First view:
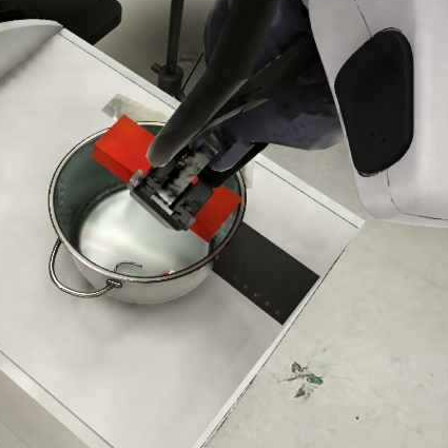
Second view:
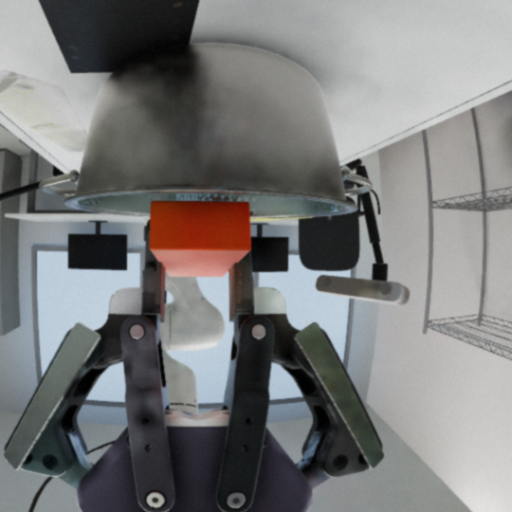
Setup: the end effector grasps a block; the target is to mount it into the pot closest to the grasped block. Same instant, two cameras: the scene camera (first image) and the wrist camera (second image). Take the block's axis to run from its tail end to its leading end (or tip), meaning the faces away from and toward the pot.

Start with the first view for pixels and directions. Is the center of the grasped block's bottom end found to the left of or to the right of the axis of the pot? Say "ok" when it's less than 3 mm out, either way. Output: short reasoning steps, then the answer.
Leading end at x=162, y=183, pot at x=147, y=195
Gap along the axis ≈ 10.5 mm
Pushed straight in, it lands at x=161, y=194
Its miss has a component of 14.1 px right
Scale that way ≈ 1.62 px/mm
Offset = 14.1 / 1.62 = 8.7 mm
Final answer: right

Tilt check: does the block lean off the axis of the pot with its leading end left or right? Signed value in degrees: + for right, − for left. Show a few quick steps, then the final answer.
Leading end at x=162, y=183
10 mm back along its center line: x=166, y=174
If it were straight, that would be at x=164, y=173
The difference has a component of 2.8 px right
At about 1.72 px/mm, that's 2.8 / 1.72 = 1.6 mm
Its tail end leans asin(1.6 / 10) = 9° that way, so its leading end points left
Final answer: -9

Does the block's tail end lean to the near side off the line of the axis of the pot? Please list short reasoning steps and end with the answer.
Leading end at x=162, y=183
10 mm back along its center line: x=166, y=174
If it were straight, that would be at x=164, y=173
The difference has a component of 1.3 px to the near side
At about 1.36 px/mm, that's 1.3 / 1.36 = 1.0 mm
Its tail end leans asin(1.0 / 10) = 6° that way, so its leading end points to the far side
Final answer: yes

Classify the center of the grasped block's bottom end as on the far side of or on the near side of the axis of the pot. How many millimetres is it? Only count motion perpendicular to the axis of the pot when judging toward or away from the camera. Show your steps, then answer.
The first view: leading end at x=162, y=183, pot at x=147, y=195
The second view: leading end at x=197, y=232, pot at x=210, y=209
Let g be the gap along the axis, d the offset away from the first view's camera, and s the offset to the right in the first view
s ≈ 8.7 mm
In the first view it looks 7.3 mm out along the axis: 0.6 g + 0.8 d - 0.02 s = 7.3
In the second view it looks 9.7 mm out along the axis: 1.0 g + 0.04 d - 0.08 s = 9.7
Solving: g = 10.3 mm, d = 1.6 mm
Final answer: far side, 1.6 mm
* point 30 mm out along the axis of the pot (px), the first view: x=149, y=163
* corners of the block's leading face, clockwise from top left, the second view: x=150, y=199, x=249, y=201, x=222, y=250, x=168, y=249
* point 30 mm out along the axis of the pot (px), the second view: x=209, y=278
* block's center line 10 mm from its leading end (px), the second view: x=197, y=256
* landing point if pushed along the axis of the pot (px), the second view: x=197, y=207
